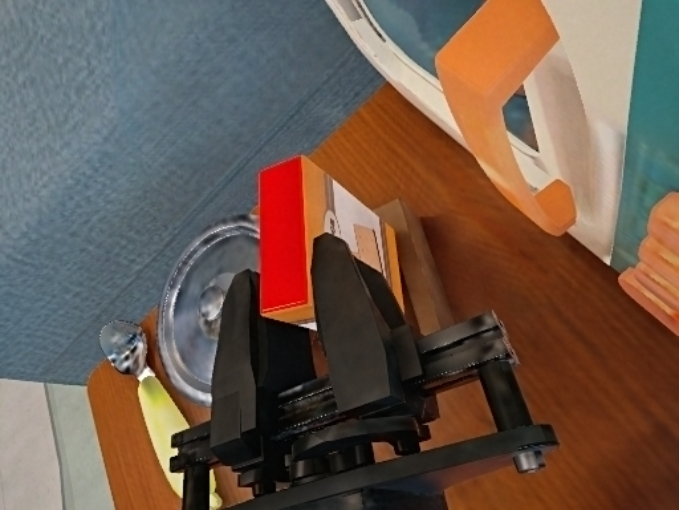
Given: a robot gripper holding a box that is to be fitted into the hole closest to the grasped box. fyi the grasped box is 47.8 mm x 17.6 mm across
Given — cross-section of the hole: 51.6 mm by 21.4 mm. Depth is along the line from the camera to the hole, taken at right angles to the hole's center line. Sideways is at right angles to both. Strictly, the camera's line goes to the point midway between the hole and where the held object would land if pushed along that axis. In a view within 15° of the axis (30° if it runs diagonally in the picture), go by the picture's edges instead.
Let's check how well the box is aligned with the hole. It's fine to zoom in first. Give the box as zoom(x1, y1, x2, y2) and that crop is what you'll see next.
zoom(250, 130, 500, 380)
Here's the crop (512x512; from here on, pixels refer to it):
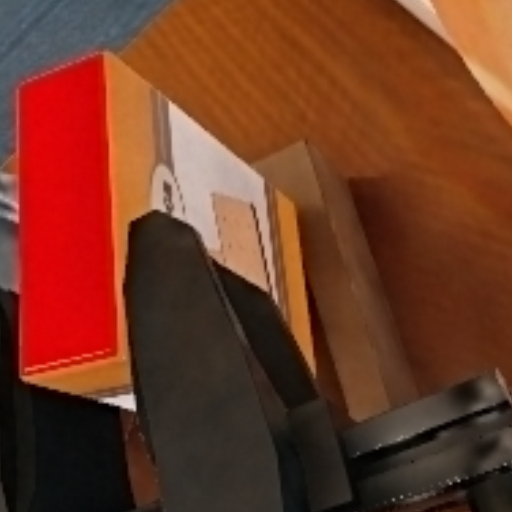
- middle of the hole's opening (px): (269, 316)
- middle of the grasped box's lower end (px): (271, 318)
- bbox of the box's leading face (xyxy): [223, 203, 325, 439]
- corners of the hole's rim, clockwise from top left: (198, 229), (282, 191), (350, 417), (255, 449)
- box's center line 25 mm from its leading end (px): (216, 289)
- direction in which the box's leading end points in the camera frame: [0.49, 0.27, 0.83]
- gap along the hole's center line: 2.8 mm
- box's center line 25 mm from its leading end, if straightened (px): (217, 291)
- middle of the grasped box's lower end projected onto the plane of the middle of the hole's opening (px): (276, 321)
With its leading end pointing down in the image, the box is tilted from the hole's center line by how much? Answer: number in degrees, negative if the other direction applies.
0.6
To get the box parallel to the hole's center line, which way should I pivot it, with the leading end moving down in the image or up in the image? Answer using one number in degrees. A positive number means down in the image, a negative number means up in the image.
-0.6
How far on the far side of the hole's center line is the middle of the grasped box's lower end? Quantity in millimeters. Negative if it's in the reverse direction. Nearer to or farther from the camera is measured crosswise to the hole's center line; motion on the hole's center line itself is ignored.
-2.1
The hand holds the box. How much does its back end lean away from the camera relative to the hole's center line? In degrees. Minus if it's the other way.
0.8
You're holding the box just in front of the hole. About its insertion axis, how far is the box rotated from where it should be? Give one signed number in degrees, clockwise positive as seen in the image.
+9.1°
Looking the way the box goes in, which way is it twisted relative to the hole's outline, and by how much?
Clockwise, 9.1°
